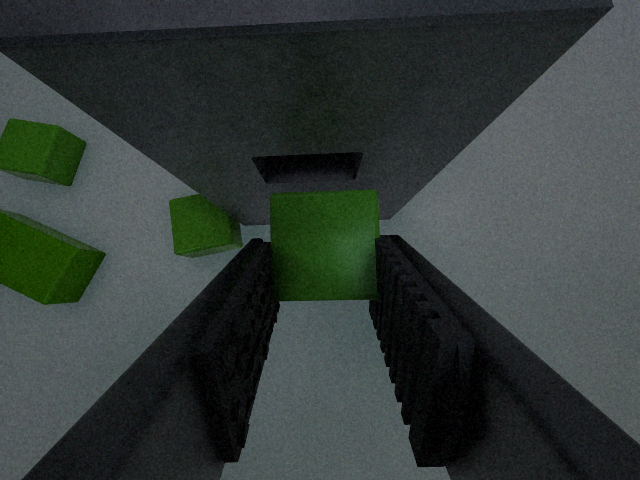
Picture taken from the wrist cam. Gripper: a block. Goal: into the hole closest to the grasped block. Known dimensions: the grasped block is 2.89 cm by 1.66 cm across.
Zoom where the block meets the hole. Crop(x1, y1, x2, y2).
crop(190, 40, 440, 290)
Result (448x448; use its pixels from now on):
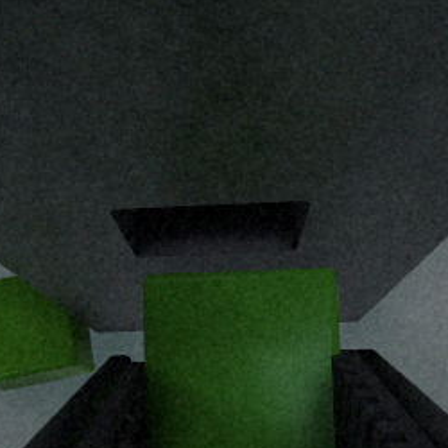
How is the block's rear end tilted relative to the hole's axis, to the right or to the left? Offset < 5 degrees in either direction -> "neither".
neither
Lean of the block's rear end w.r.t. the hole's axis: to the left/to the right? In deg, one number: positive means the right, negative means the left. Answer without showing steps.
-1
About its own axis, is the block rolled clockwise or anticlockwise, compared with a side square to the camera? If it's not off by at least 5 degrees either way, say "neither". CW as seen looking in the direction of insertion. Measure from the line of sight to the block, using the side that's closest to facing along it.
neither
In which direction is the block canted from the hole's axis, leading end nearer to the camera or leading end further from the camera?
Nearer
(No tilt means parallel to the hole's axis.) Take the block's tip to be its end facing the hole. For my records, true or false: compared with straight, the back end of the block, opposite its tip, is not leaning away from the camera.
False
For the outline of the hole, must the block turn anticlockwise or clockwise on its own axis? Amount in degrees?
2 degrees clockwise
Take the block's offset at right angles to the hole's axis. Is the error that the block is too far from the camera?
Yes
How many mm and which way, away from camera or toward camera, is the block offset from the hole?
2 mm away from the camera.
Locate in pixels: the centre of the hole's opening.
(213, 232)
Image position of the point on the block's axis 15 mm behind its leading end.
(242, 372)
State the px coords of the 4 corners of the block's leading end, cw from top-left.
(141, 271), (338, 264), (320, 290), (163, 295)
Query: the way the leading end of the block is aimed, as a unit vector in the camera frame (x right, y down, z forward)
[-0.02, -1.00, 0.07]
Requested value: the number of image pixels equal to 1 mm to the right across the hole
6.1
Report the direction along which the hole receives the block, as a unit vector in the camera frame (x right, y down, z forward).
[-0.04, -0.98, 0.18]
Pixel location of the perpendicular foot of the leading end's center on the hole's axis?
(215, 279)
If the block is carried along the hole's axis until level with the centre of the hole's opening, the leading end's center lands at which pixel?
(238, 235)
